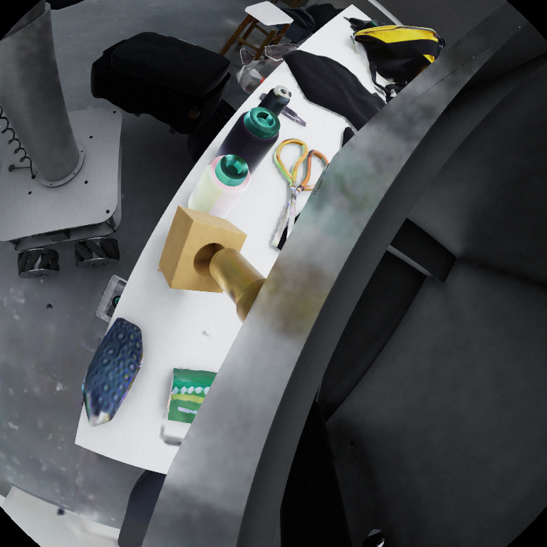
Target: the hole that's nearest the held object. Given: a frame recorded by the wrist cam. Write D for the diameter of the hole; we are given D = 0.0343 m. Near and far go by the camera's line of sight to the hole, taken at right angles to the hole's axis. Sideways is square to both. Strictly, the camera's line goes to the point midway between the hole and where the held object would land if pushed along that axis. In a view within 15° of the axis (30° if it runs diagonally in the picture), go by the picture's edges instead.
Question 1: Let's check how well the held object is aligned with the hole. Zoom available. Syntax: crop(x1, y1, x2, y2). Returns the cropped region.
crop(170, 200, 280, 310)
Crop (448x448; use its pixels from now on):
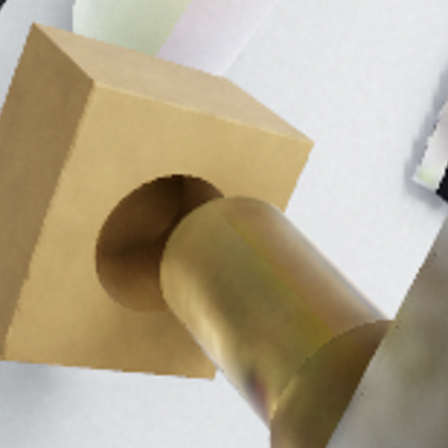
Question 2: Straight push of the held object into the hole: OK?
Not yet. Swing the held object's tail end 11 degrees farther from the camera, pivoting on its leading end. Shift the held object 7.5 mm left and 8.5 mm closer to the camera. Then guide it straight in.
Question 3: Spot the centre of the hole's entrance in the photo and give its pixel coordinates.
(166, 245)
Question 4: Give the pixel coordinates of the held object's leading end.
(227, 262)
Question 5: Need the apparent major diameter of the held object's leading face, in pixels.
143 px
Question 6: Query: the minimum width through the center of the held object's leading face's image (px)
125 px
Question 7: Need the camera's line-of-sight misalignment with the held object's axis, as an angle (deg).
29 degrees
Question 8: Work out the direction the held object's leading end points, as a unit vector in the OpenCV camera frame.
[-0.48, -0.40, 0.78]
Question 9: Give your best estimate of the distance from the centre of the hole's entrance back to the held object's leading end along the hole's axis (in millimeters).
9.0 mm
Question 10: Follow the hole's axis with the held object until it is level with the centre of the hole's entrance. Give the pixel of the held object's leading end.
(210, 244)
